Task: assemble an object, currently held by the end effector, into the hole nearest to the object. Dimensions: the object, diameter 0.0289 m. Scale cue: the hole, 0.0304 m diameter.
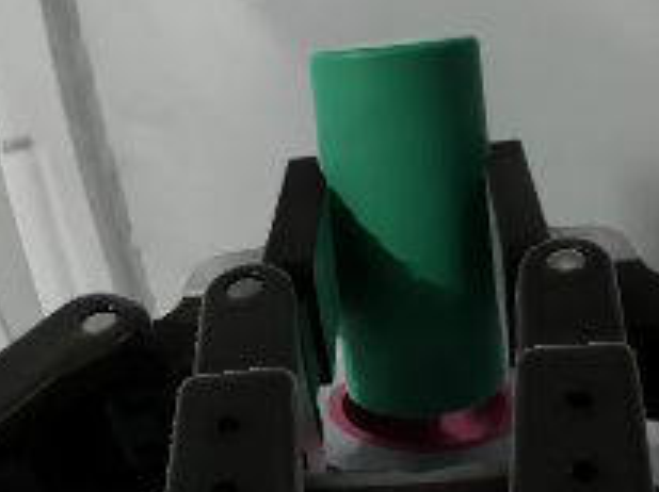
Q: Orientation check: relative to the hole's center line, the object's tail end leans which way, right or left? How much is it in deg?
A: 6° left
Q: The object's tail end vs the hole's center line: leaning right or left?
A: Left
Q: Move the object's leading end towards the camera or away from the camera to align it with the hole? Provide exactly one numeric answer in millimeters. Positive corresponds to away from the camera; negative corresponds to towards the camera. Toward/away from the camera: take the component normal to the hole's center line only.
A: -0.1
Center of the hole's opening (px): (425, 404)
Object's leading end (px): (426, 383)
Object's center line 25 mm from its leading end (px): (413, 253)
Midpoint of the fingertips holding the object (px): (410, 202)
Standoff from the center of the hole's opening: 4.3 mm
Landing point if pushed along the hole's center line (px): (425, 404)
